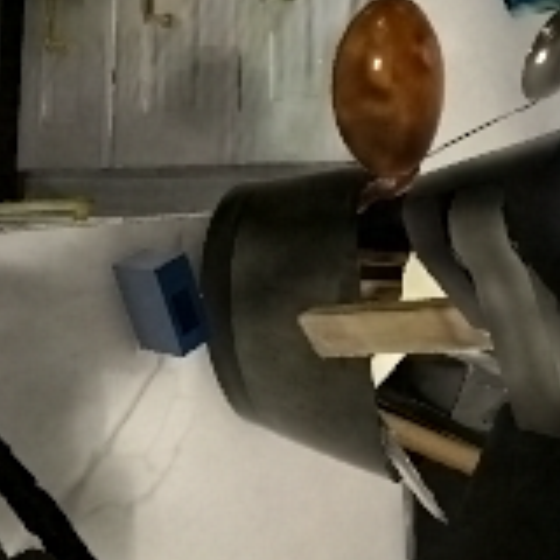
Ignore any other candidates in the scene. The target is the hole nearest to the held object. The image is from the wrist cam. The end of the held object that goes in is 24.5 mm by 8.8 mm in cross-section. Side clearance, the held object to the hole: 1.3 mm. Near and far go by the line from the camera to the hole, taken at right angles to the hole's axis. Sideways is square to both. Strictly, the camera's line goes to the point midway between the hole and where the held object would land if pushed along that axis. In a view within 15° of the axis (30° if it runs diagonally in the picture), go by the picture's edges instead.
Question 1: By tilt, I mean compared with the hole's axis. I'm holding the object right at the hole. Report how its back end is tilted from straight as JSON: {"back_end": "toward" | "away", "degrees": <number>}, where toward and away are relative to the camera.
{"back_end": "toward", "degrees": 22}
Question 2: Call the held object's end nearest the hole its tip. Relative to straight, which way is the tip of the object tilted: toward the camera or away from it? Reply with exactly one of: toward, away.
away
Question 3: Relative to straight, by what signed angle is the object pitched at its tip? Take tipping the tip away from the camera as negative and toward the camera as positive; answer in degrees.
-22°
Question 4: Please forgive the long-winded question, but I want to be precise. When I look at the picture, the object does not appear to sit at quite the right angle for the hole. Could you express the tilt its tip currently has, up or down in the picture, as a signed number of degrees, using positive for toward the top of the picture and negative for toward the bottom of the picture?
-6°
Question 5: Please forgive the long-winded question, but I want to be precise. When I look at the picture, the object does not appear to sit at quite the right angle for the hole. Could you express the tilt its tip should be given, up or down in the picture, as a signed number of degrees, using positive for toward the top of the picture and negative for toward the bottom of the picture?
+6°
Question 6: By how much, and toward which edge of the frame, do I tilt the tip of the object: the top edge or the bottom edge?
6° toward the top edge
